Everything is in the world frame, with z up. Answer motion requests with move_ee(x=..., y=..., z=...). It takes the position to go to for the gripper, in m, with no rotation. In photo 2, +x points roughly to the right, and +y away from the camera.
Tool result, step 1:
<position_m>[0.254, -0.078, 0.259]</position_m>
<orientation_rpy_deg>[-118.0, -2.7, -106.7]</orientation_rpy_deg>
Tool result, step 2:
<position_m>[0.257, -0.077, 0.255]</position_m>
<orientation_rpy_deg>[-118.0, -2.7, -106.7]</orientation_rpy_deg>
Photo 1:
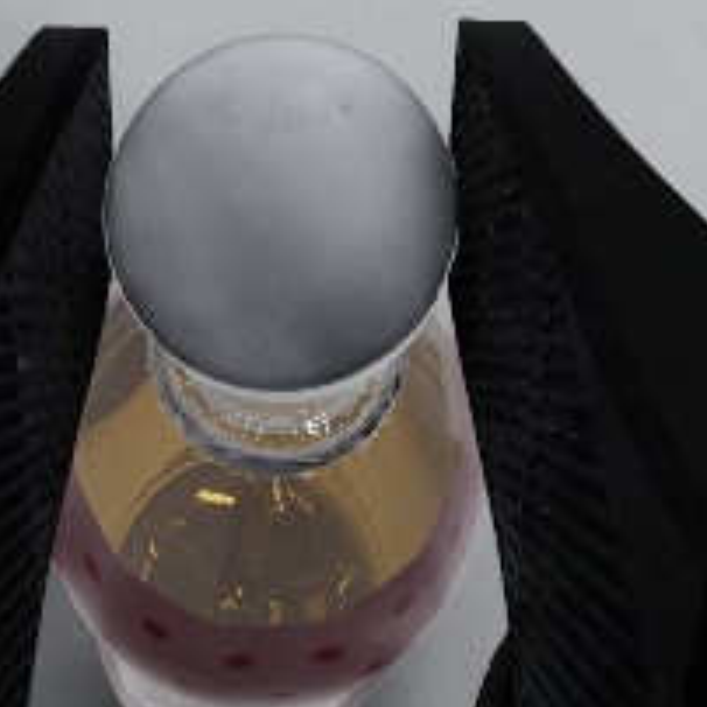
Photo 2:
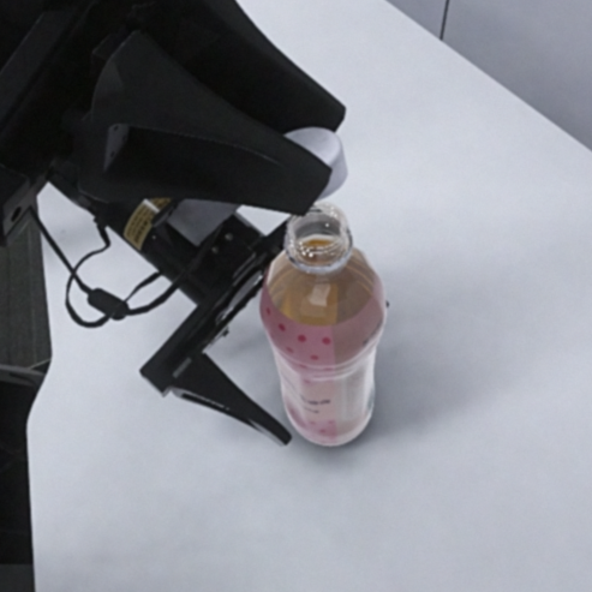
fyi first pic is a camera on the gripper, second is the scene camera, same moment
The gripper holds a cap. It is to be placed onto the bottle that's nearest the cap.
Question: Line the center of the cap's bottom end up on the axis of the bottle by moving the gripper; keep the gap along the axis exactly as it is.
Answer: move_ee(x=0.259, y=-0.079, z=0.255)

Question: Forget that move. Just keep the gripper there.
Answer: move_ee(x=0.257, y=-0.077, z=0.255)
